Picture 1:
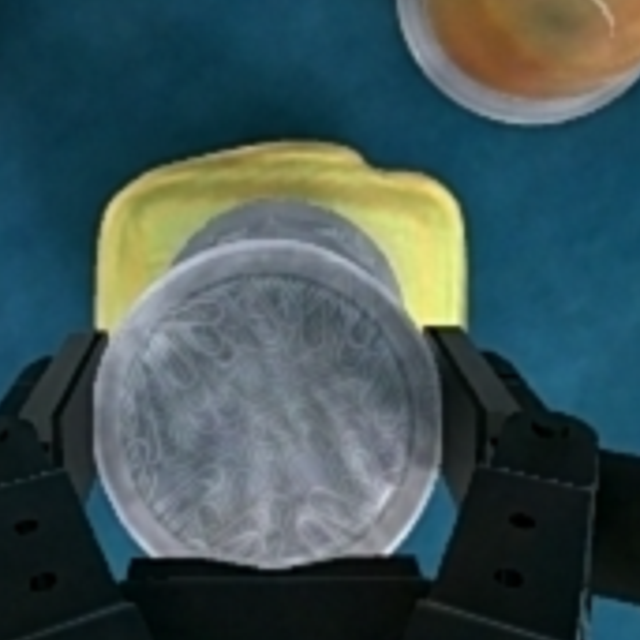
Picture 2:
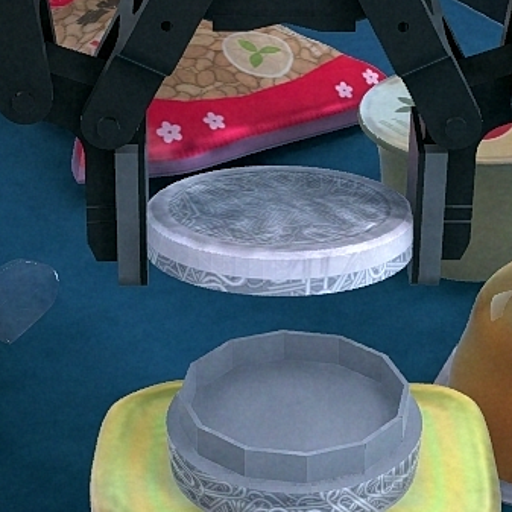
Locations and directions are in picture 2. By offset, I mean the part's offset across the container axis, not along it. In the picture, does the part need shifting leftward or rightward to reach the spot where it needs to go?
It needs shifting rightward.
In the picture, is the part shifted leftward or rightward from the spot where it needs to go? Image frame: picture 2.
It's shifted leftward.
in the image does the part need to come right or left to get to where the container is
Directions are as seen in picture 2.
right
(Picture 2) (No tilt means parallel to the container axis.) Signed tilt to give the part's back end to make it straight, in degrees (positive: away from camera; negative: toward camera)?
-8°
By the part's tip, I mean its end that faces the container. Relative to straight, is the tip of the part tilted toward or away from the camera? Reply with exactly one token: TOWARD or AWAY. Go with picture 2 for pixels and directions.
TOWARD
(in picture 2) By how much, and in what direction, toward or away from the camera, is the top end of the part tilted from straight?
8° away from the camera
